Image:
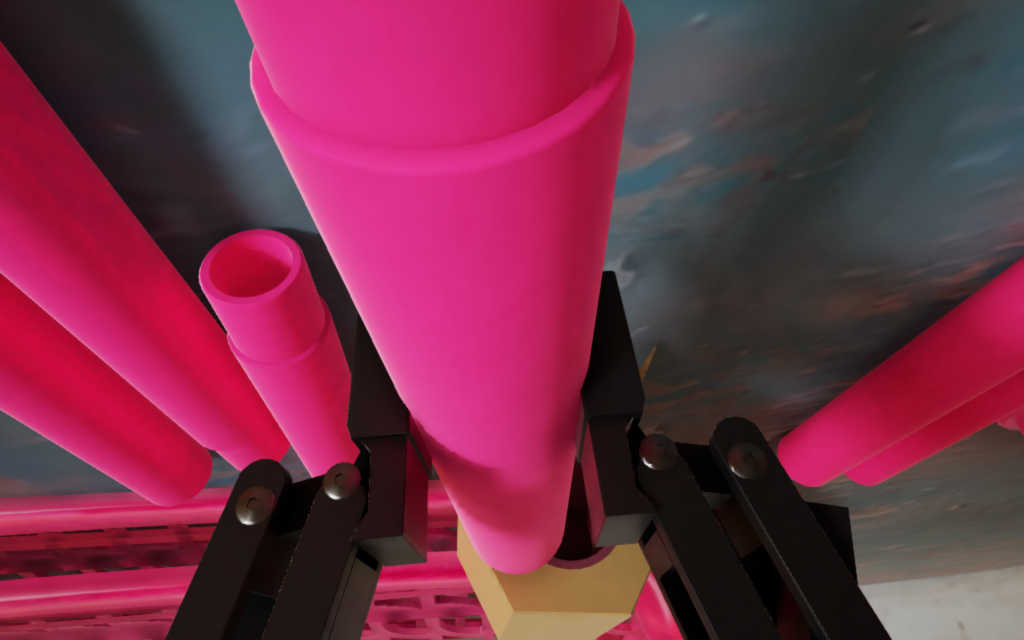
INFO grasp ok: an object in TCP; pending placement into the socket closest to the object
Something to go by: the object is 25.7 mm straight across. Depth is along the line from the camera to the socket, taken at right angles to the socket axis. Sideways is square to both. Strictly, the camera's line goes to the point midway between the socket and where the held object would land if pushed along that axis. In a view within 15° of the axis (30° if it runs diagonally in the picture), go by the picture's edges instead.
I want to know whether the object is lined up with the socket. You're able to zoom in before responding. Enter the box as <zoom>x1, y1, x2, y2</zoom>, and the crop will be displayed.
<zoom>340, 270, 710, 640</zoom>
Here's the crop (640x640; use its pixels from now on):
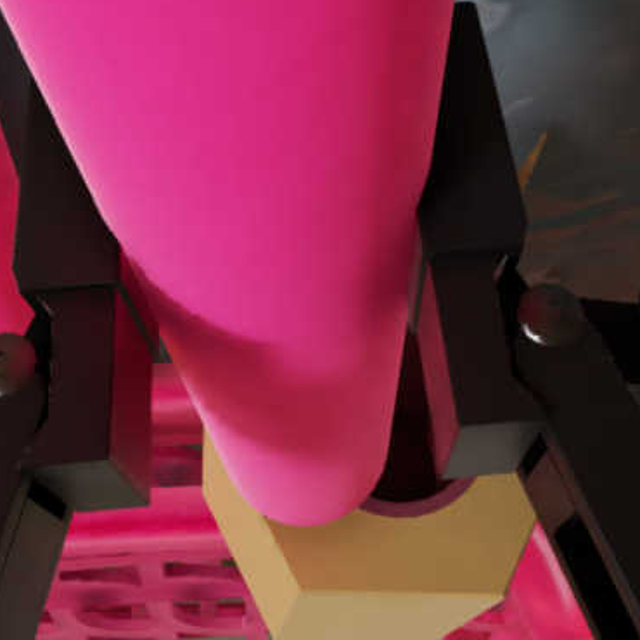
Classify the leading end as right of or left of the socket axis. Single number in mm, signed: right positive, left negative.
-11.4
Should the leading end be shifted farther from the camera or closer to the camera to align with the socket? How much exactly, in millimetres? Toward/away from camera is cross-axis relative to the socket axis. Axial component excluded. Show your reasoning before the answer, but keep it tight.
Leading end at [305, 437], socket at [394, 414]
Gap along the axis ≈ 1.8 mm
Pushed straight in, it lands at [304, 441]
Its miss has a component of 63.2 px closer to the camera
Scale that way ≈ 6.25 px/mm
Offset = 63.2 / 6.25 = 10.1 mm
Answer: Farther, 10.1 mm
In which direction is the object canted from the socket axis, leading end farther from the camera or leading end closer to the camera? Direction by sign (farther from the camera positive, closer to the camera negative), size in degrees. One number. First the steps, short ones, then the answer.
Leading end at [305, 437]
50 mm back along its center line: [289, 337]
If it were straight, that would be at [341, 317]
The difference has a component of 38.8 px closer to the camera
At about 8.25 px/mm, that's 38.8 / 8.25 = 4.7 mm
Its rear end leans asin(4.7 / 50) = 5° that way, so its leading end points farther from the camera
Answer: 5
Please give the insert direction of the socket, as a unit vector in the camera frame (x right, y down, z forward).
[-0.08, 0.56, 0.83]
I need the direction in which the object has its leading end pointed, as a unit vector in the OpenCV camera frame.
[0.04, 0.52, 0.86]
